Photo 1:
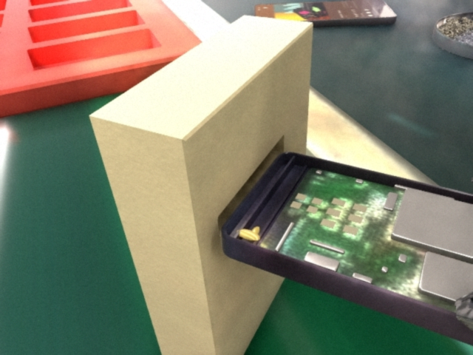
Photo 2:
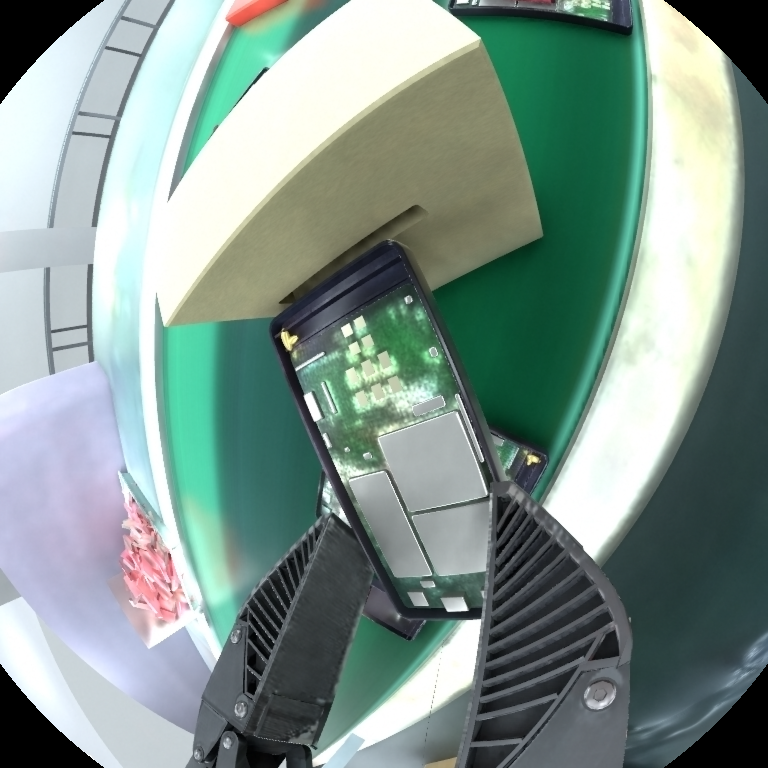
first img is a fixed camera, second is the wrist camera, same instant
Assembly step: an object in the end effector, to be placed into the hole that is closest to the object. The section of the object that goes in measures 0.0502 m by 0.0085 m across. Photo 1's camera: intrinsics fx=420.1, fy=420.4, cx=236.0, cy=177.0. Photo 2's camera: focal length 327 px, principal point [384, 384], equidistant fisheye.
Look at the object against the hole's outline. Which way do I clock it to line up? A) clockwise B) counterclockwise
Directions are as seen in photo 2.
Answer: B
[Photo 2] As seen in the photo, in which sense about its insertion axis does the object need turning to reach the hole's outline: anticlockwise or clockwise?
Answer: anticlockwise
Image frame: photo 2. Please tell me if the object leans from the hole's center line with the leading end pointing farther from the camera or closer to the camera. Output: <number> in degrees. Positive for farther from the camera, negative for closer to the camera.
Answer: +0.4
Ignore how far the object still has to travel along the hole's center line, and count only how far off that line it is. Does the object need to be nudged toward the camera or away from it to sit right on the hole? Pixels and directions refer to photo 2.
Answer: Toward it
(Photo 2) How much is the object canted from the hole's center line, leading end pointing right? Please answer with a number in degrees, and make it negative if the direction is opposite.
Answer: -0.6
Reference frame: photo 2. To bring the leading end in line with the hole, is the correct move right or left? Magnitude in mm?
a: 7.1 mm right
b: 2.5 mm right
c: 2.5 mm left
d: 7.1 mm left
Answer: a
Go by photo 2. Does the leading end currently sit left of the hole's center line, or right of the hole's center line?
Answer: left
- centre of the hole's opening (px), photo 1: [255, 181]
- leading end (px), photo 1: [252, 196]
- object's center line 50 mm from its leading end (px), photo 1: [412, 241]
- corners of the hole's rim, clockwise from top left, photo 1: [284, 134], [283, 154], [219, 239], [217, 217]
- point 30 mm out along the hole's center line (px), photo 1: [340, 205]
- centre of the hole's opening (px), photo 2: [346, 260]
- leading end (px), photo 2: [328, 283]
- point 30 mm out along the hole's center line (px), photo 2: [388, 361]
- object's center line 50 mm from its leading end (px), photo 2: [399, 450]
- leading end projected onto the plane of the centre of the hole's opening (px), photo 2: [324, 274]
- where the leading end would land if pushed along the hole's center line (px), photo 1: [244, 193]
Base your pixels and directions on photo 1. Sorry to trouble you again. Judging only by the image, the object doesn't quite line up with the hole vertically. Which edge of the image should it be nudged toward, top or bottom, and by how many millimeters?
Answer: Top, 5.0 mm
